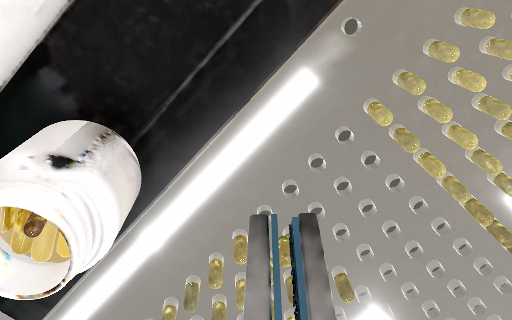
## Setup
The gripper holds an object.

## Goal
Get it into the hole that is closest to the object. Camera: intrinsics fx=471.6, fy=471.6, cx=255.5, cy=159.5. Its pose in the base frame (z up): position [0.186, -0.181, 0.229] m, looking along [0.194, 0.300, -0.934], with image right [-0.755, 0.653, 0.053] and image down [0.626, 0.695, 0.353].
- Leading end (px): (283, 241)
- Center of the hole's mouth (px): (265, 217)
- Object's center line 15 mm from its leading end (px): (284, 256)
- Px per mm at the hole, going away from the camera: 2.2
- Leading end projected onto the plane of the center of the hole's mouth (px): (277, 212)
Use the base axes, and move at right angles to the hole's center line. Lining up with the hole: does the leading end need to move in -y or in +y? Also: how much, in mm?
-y, 2 mm
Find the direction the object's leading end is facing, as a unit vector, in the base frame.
[0.06, 0.19, -0.98]
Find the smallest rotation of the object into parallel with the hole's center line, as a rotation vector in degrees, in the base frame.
[-11, 3, 0]
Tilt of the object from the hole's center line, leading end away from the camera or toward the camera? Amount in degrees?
Away, 11°
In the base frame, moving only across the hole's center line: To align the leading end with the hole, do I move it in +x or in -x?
+x
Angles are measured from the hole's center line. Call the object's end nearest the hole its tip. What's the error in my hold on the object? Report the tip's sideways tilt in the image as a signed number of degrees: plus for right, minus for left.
3°
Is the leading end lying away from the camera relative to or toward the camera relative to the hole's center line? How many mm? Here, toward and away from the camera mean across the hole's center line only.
Toward, 1 mm
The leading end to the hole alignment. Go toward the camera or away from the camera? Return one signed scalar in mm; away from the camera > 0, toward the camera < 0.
1
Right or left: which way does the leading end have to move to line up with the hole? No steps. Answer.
Left
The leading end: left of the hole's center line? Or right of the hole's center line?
Right
